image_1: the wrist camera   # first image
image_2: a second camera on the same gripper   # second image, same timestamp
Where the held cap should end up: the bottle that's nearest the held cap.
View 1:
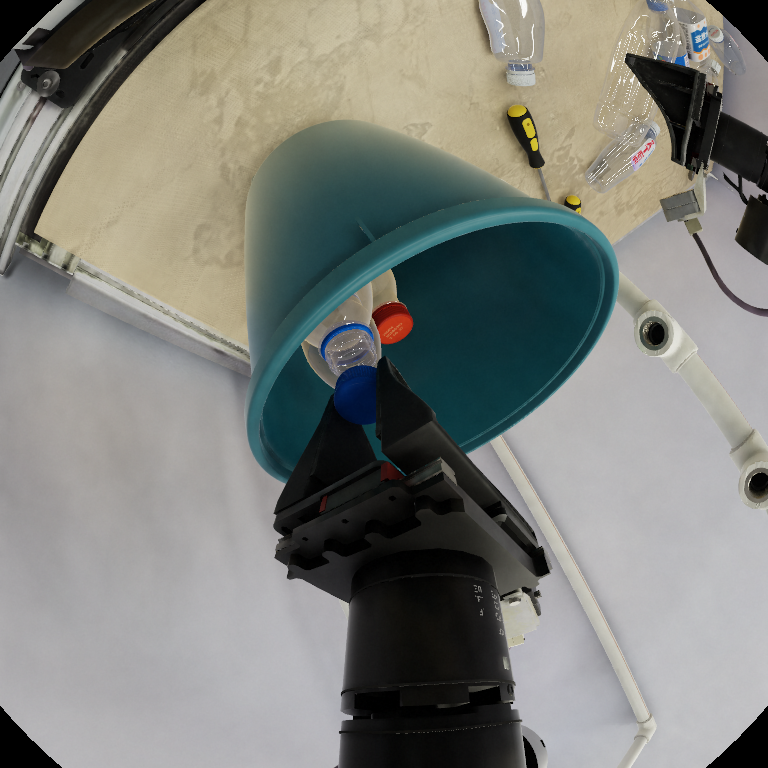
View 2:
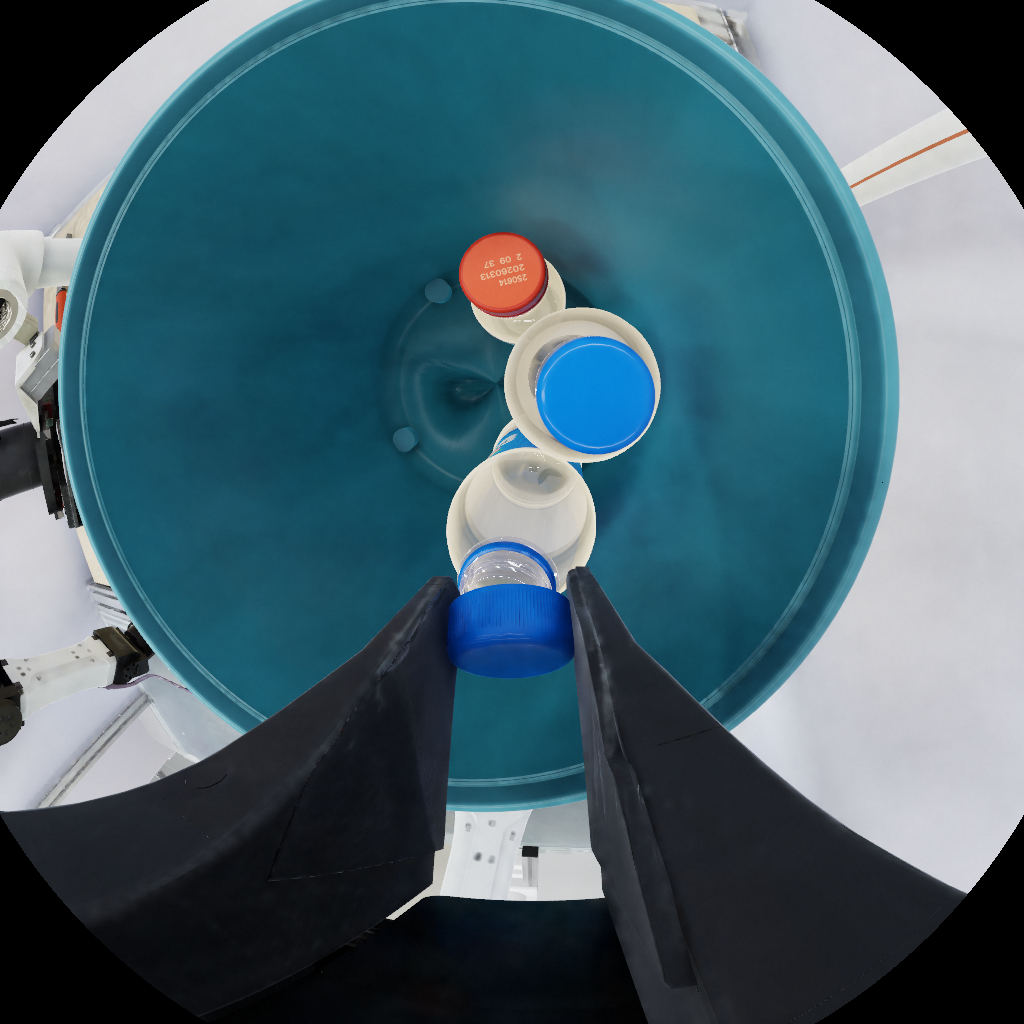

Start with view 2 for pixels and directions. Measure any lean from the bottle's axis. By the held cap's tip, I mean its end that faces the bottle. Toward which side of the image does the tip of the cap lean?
Left
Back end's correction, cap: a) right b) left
b
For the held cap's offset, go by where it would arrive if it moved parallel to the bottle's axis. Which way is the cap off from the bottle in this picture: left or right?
right
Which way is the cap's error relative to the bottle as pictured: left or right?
Right
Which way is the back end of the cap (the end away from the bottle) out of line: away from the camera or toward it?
Away from the camera
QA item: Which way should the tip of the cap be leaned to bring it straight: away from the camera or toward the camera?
The tip should be leaned 28° away from the camera.
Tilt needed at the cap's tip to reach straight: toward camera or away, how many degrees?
Away, 28°
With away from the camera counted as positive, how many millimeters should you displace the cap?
8.1 mm
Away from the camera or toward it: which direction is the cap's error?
Toward the camera.
